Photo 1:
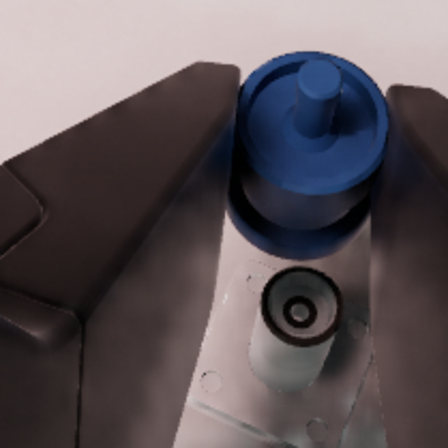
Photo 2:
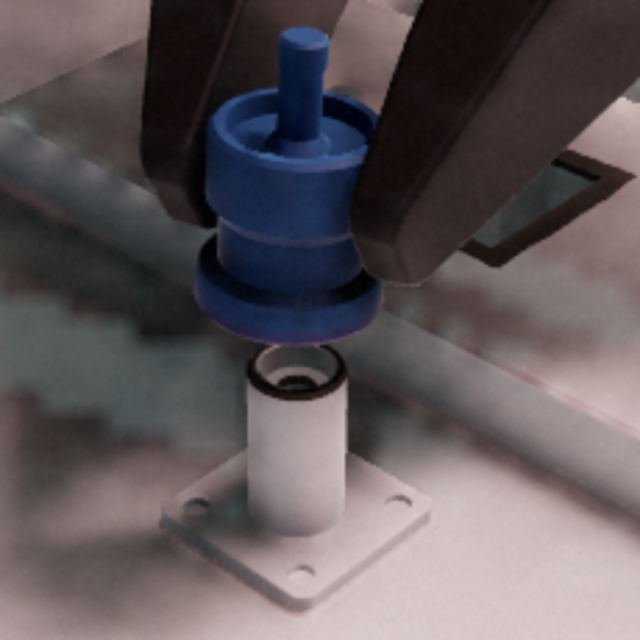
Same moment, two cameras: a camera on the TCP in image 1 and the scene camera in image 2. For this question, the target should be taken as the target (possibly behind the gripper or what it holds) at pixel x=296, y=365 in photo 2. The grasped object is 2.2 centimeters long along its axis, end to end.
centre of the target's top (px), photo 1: [302, 303]
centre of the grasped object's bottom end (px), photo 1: [297, 188]
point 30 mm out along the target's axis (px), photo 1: [349, 160]
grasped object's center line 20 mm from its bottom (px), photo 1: [318, 88]
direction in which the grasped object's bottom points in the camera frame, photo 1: [-0.04, 0.51, 0.86]
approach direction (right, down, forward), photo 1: [-0.08, 0.56, 0.82]
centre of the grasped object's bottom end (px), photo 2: [288, 298]
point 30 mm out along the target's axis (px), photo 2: [296, 40]
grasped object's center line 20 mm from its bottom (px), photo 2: [302, 60]
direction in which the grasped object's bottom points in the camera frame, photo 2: [-0.03, 0.87, 0.49]
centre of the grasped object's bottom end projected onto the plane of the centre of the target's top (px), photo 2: [288, 417]
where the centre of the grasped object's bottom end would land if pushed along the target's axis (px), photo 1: [284, 239]
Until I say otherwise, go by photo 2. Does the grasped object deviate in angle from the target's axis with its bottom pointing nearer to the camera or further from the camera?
nearer
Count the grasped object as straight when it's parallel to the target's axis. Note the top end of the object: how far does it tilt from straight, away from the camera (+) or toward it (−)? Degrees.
2.8°
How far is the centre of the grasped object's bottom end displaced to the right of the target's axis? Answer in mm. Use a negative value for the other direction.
-0.7
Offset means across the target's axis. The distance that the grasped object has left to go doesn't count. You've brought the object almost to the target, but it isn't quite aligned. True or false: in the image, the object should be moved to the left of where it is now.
False
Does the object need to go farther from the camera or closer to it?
Farther from the camera, by 7.0 mm.
